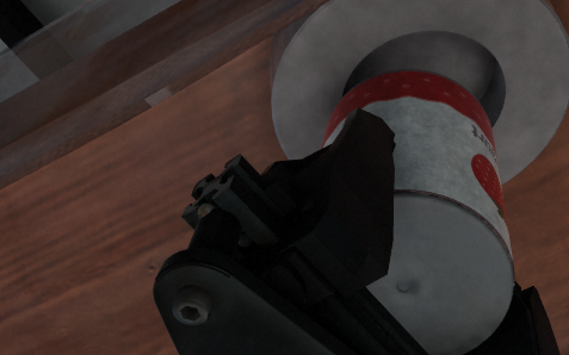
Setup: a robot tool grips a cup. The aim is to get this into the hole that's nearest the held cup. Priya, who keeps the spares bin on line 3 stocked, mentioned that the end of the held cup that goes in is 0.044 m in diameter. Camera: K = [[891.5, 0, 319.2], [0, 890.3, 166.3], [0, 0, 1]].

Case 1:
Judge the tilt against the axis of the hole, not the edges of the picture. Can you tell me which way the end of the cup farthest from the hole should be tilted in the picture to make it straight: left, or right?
Right
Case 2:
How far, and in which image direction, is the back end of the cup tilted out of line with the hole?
7° to the left
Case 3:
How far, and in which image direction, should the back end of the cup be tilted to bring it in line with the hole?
7° to the right
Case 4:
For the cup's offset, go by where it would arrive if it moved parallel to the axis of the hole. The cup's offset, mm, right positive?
-6.7 mm
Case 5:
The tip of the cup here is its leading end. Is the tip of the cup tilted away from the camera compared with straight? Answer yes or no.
yes
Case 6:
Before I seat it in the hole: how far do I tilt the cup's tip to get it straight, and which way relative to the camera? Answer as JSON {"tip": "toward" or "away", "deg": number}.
{"tip": "toward", "deg": 12}
